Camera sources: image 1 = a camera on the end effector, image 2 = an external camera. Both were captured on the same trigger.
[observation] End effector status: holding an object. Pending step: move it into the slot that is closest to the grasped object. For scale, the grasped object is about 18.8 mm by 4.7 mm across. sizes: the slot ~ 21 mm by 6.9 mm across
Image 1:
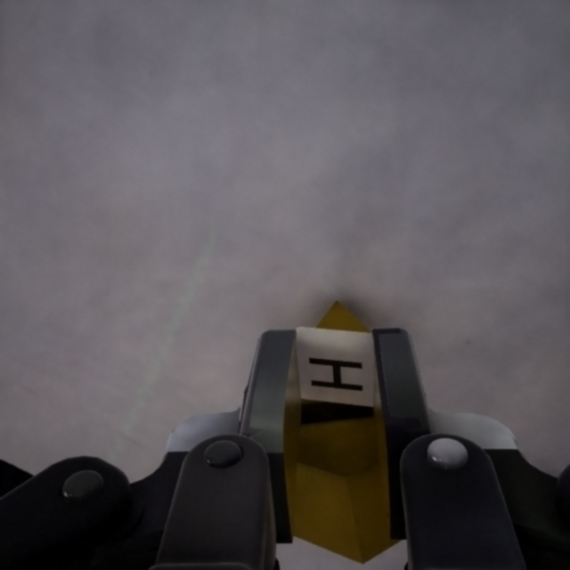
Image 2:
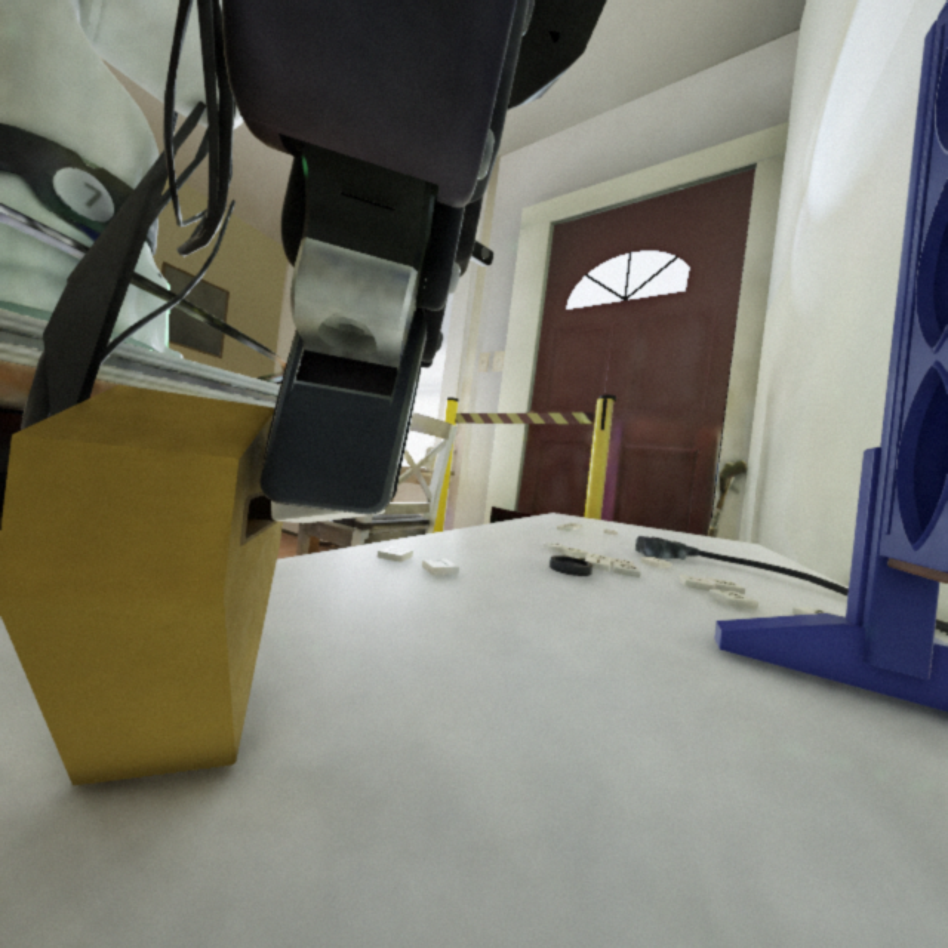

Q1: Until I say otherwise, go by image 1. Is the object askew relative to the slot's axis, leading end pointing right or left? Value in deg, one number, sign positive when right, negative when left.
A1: -5

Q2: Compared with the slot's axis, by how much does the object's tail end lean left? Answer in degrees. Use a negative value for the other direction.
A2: -5

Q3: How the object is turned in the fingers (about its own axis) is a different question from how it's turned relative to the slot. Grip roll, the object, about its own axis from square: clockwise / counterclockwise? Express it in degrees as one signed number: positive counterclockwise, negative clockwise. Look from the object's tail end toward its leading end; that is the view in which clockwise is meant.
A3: -10

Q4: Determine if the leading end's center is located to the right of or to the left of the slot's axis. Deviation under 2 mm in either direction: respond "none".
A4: none

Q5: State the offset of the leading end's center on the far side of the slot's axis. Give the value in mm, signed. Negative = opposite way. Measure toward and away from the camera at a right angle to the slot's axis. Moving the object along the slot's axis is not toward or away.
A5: 0

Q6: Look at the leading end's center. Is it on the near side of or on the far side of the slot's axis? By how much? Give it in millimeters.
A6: 0 mm

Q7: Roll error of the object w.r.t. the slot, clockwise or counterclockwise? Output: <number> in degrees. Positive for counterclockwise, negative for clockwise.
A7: -11

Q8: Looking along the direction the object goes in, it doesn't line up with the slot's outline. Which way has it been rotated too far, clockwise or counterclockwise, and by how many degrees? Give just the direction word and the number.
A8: clockwise 11

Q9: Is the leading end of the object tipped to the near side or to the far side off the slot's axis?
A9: far side

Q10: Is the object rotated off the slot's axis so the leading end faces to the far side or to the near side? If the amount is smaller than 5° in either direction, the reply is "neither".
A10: far side
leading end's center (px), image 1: (340, 396)
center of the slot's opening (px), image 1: (342, 409)
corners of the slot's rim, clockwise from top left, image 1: (297, 405), (387, 394), (390, 414), (296, 425)
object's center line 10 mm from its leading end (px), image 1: (339, 366)
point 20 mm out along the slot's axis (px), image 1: (328, 336)
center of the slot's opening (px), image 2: (264, 511)
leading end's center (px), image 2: (287, 510)
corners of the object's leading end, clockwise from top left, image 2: (267, 494), (300, 503), (301, 523), (269, 521)
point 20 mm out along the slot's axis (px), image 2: (367, 518)
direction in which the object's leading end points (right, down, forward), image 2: [-0.98, 0.10, -0.20]
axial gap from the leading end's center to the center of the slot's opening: 4 mm
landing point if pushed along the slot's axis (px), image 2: (264, 509)
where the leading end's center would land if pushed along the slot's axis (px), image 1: (343, 410)
